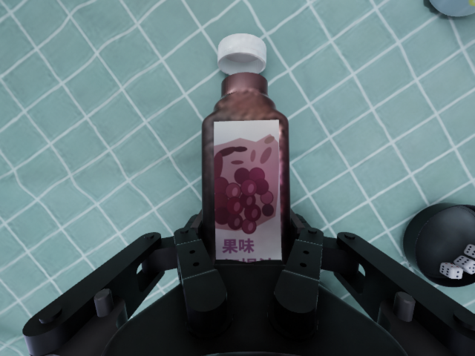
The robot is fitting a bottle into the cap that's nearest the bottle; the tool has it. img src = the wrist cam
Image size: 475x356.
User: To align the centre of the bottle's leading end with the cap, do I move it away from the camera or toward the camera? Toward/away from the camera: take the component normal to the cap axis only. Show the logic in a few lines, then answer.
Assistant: Leading end at (244, 86), cap at (241, 66)
Gap along the axis ≈ 22.2 mm
Pushed straight in, it lands at (245, 55)
Its miss has a component of 10.7 px toward the camera
Scale that way ≈ 0.66 px/mm
Offset = 10.7 / 0.66 = 16.2 mm
Answer: away
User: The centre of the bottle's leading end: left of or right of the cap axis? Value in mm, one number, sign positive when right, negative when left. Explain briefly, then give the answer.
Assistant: Leading end at (244, 86), cap at (241, 66)
Gap along the axis ≈ 22.2 mm
Pushed straight in, it lands at (245, 55)
Its miss has a component of 3.2 px right
Scale that way ≈ 1.24 px/mm
Offset = 3.2 / 1.24 = 2.6 mm
Answer: 2.6
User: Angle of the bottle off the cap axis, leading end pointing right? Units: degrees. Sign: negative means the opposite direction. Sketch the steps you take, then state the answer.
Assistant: Leading end at (244, 86)
50 mm back along its center line: (245, 150)
If it were straight, that would be at (242, 151)
The difference has a component of 3.2 px right
At about 1.28 px/mm, that's 3.2 / 1.28 = 2.5 mm
Its back end leans asin(2.5 / 50) = 3° that way, so its leading end points left
Answer: -3
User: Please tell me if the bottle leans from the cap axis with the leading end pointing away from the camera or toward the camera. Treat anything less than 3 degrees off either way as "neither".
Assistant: away
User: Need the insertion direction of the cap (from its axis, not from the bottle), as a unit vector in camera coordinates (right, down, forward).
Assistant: [0.03, -0.99, -0.11]
